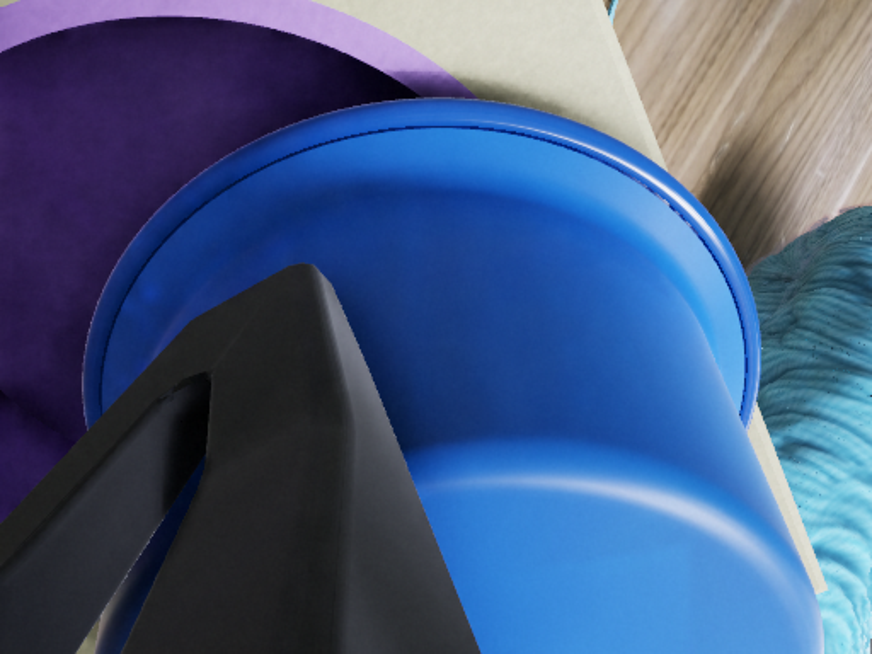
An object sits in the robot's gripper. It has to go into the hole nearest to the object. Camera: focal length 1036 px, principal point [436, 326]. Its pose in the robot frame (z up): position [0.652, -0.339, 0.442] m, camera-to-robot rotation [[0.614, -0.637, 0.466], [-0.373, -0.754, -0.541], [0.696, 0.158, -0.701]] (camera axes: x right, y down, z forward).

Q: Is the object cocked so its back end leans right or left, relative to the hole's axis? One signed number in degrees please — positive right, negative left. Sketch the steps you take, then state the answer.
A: Leading end at [428, 407]
20 mm back along its center line: [441, 523]
If it were straight, that would be at [441, 522]
The difference has a component of 0.4 px right
At about 9.16 px/mm, that's 0.4 / 9.16 = 0.0 mm
Its back end leans asin(0.0 / 20) = 0° that way
Final answer: 0

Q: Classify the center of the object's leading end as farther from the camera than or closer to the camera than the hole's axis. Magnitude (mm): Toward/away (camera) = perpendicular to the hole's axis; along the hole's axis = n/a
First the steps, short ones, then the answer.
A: Leading end at [428, 407], hole at [209, 357]
Gap along the axis ≈ 3.3 mm
Pushed straight in, it lands at [426, 391]
Its miss has a component of 29.8 px farther from the camera
Scale that way ≈ 6.48 px/mm
Offset = 29.8 / 6.48 = 4.6 mm
Final answer: Farther, 4.6 mm

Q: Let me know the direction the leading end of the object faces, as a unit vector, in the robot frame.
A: [0.69, 0.01, -0.72]

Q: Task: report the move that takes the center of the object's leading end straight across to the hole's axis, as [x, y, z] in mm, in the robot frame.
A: [-15.8, 16.1, -15.2]

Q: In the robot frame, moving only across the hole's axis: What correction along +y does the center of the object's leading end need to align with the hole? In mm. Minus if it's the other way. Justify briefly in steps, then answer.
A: Move right ≈ -26.8 mm, along [0.65, -0.45, 0.62]
Move farther from the camera ≈ -4.6 mm, along [-0.32, -0.89, -0.31]
y: -26.8 × -0.45 + -4.6 × -0.89 = 16.2 mm
Final answer: 16.2

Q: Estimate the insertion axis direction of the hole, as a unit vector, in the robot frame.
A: [0.69, 0.00, -0.72]

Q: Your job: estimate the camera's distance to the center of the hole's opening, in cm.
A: 12.9 cm

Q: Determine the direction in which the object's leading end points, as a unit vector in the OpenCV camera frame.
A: [-0.08, -0.56, 0.82]

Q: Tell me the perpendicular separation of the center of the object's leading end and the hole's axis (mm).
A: 27.2 mm

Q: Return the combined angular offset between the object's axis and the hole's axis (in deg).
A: 1°
